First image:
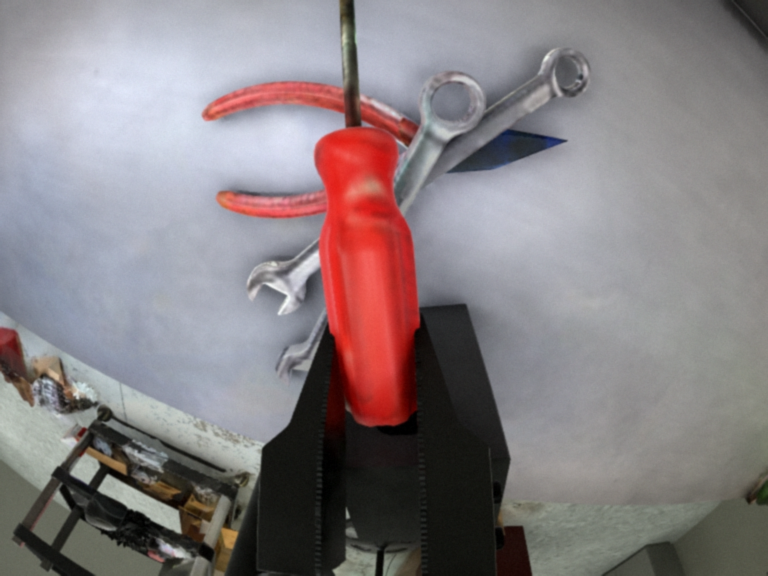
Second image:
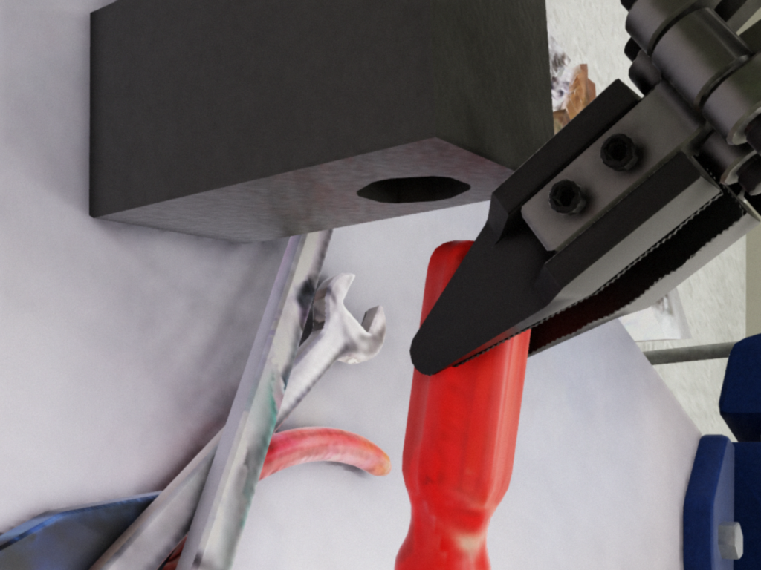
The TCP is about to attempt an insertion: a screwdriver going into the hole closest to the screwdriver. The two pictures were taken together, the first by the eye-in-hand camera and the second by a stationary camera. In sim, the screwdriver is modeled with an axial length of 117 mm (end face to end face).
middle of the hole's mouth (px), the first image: x=404, y=409
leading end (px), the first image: x=384, y=413
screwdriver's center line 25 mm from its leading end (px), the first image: x=374, y=321
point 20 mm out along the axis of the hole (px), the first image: x=398, y=356
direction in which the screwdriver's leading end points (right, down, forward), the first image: [0.10, 0.97, 0.22]
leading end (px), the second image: x=486, y=243
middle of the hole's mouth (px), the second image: x=413, y=190
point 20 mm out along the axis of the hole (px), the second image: x=417, y=291
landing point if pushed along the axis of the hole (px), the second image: x=483, y=182
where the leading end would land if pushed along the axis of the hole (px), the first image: x=389, y=442
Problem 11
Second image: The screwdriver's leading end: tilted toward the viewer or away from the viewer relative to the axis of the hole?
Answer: toward
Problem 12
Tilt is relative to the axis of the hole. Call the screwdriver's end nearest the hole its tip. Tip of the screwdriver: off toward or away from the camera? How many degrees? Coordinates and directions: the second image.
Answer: Toward, 6.2°
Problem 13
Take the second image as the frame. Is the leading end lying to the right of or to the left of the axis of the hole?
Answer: right
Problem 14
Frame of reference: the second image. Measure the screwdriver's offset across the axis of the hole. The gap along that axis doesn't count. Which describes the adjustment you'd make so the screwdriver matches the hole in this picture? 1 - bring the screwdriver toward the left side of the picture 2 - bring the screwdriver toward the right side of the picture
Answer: 1
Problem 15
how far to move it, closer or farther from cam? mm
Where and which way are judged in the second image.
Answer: farther, 3 mm
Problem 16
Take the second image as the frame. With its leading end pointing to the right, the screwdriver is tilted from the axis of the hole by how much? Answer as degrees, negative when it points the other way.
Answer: +11.0
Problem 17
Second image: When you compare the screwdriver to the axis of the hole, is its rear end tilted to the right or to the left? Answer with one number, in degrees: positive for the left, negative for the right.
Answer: +11.0
